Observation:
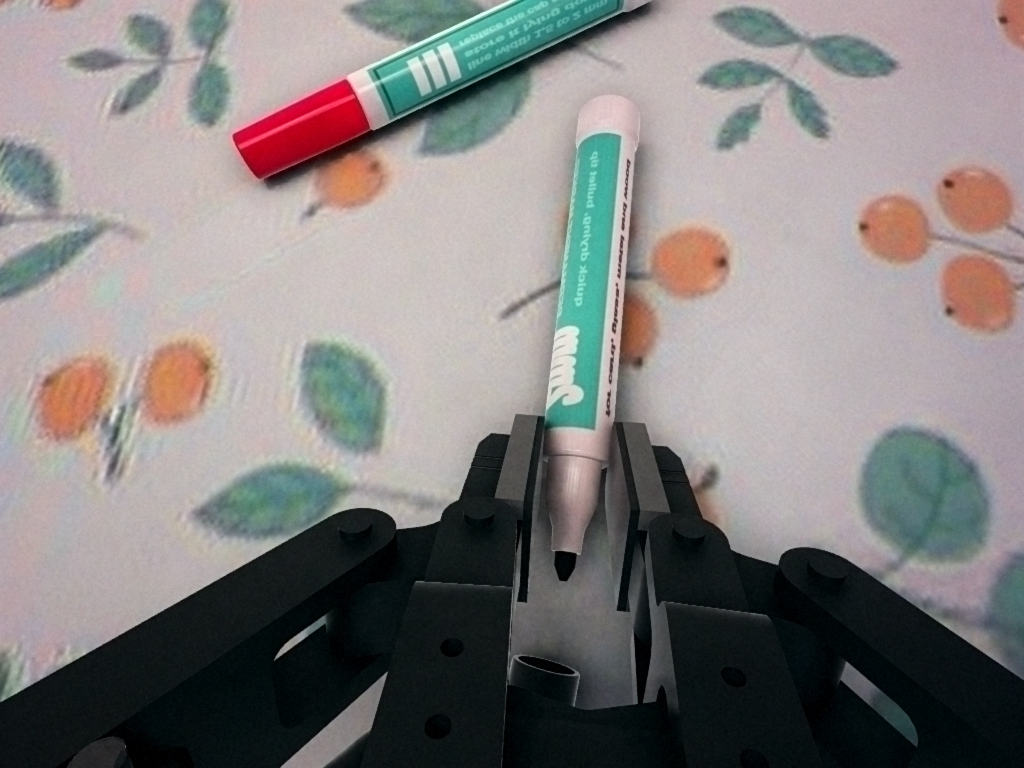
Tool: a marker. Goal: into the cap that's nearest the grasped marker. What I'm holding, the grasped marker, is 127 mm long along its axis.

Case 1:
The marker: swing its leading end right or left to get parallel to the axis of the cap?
Left
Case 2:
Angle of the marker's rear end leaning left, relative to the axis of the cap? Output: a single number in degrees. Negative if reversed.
+6
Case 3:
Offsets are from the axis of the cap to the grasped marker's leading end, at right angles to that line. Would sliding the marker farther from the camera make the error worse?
No
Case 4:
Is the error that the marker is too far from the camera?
No
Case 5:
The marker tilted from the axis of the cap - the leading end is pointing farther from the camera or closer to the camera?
Closer
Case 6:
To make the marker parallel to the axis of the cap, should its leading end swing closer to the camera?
No
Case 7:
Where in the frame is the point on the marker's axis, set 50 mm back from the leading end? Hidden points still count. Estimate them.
(584, 365)
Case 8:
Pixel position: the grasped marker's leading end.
(563, 581)
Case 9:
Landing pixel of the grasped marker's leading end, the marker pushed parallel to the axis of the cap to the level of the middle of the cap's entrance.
(544, 672)
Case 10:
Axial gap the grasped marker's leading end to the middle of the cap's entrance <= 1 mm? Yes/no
No
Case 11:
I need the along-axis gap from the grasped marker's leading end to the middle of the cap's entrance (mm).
18.4 mm
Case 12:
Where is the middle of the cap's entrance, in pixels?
(546, 665)
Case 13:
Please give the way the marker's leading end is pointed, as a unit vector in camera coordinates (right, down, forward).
[-0.13, 0.93, -0.33]
